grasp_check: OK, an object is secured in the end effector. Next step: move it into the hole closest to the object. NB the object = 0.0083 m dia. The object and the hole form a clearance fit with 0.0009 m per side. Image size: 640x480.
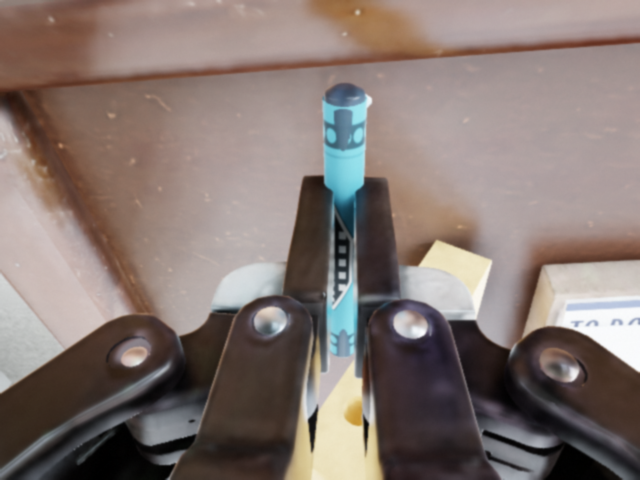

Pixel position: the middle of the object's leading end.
[342, 350]
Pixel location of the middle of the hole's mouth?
[358, 410]
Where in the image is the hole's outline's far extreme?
[357, 396]
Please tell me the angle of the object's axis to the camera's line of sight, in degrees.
38
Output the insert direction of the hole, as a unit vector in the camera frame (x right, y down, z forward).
[0.06, 0.73, 0.68]
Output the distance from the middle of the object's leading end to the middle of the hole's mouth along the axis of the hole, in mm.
29.3
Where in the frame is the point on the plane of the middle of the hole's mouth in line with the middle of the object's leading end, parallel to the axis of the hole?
[344, 400]
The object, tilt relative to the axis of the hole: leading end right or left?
Left
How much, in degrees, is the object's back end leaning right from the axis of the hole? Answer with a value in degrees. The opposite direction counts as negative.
2
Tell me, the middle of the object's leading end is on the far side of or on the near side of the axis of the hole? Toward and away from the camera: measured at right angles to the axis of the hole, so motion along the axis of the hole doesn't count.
Far side
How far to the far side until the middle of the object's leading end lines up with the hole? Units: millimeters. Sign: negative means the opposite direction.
-3.4
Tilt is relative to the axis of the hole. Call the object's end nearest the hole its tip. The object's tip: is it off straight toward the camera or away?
Toward, by 4°.
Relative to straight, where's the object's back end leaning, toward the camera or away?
It's leaning away from the camera.
